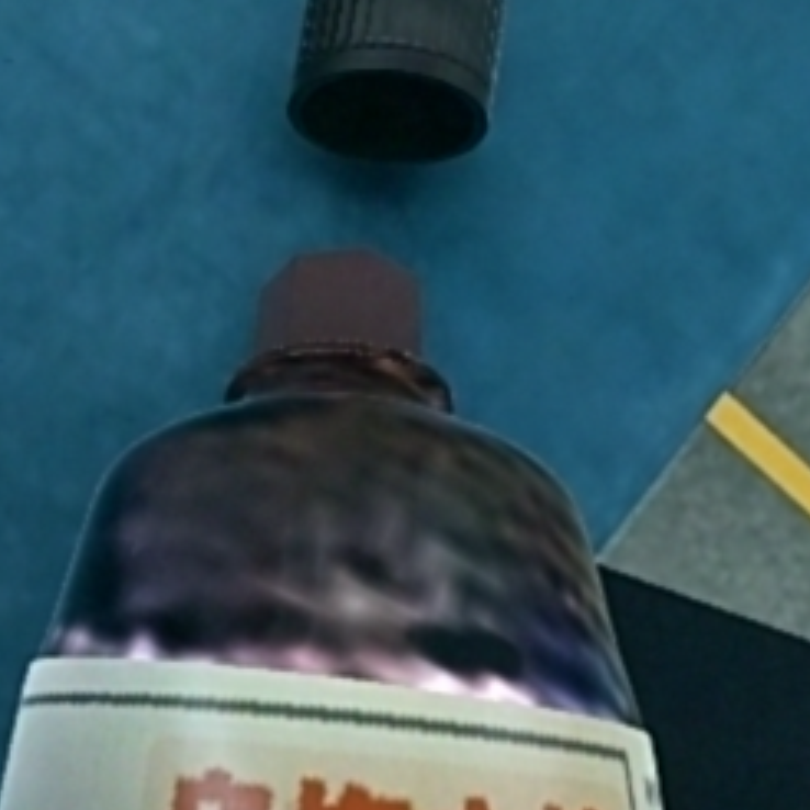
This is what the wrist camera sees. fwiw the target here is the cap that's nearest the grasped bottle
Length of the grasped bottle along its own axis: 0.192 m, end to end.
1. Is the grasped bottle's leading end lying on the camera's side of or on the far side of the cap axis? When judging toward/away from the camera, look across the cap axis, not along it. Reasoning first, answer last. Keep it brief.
Leading end at (341, 304), cap at (385, 123)
Gap along the axis ≈ 29.1 mm
Pushed straight in, it lands at (369, 116)
Its miss has a component of 5.8 px towards the camera
Scale that way ≈ 3.24 px/mm
Offset = 5.8 / 3.24 = 1.8 mm
So: camera's side

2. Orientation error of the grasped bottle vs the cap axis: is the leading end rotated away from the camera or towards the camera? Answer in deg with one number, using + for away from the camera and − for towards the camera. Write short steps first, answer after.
If it were straight, the grasped bottle would be seen about 78° from end-on
It's seen about 51° from end-on
Its rear end leans 78 - 51 = 27° towards the camera, so its leading end points away from the camera
So: +27

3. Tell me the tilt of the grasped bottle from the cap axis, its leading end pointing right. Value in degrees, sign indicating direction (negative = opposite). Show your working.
Leading end at (341, 304)
50 mm back along its center line: (327, 640)
If it were straight, that would be at (291, 629)
The difference has a component of 35.0 px right
At about 7.46 px/mm, that's 35.0 / 7.46 = 4.7 mm
Its rear end leans asin(4.7 / 50) = 5° that way, so its leading end points left
So: -5
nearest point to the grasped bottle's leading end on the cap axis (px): (357, 309)
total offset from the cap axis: 3.1 mm
